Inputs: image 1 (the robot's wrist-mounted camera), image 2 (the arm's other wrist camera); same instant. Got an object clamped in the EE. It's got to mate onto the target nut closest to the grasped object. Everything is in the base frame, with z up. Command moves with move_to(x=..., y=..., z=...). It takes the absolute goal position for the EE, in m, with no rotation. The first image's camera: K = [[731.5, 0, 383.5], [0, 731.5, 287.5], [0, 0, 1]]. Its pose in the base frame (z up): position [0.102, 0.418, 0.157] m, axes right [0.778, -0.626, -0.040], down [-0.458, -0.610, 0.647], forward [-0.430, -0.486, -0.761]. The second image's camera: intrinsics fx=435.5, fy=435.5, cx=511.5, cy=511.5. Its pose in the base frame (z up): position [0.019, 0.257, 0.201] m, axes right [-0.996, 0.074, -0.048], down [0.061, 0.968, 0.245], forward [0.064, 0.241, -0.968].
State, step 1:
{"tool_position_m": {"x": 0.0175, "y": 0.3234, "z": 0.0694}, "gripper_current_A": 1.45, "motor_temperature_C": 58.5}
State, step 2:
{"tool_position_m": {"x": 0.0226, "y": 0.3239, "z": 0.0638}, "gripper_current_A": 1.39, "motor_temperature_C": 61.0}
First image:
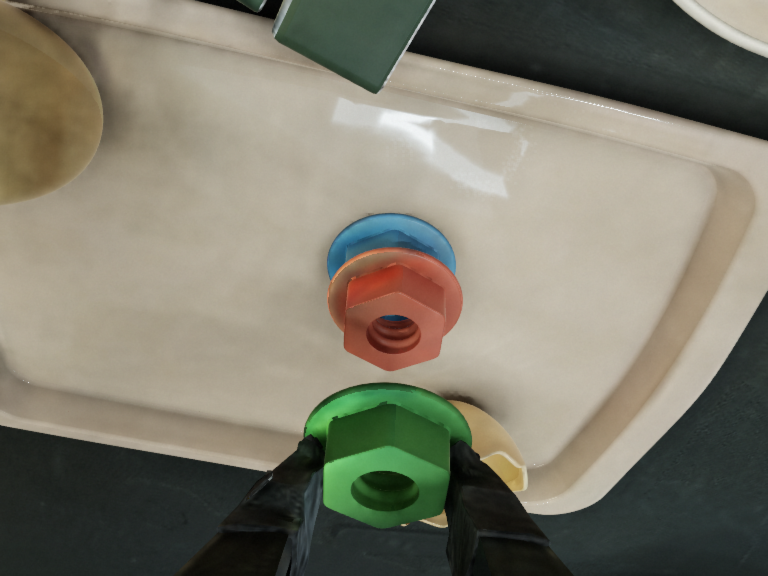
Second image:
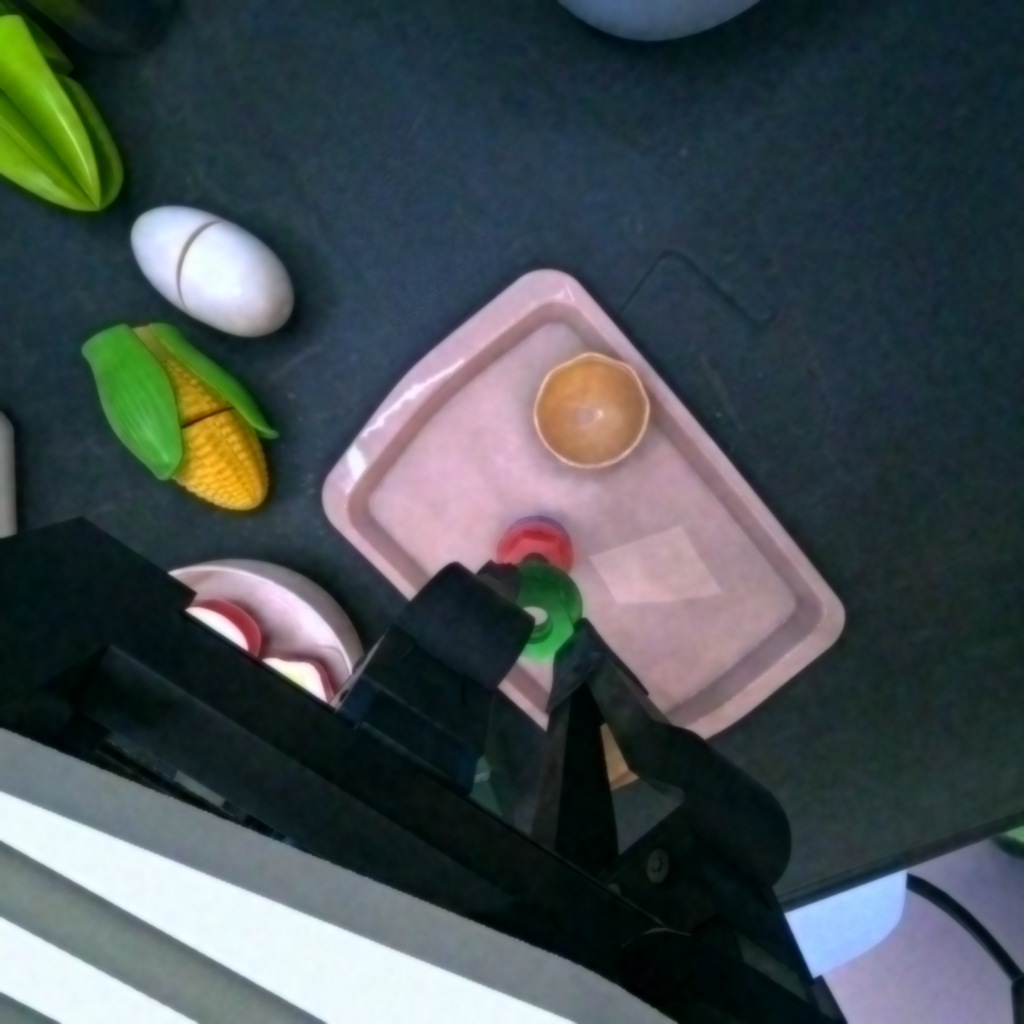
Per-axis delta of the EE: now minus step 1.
{"x": 0.0051, "y": 0.0005, "z": -0.0056}
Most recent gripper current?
1.39 A
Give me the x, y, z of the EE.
{"x": 0.0226, "y": 0.3239, "z": 0.0638}
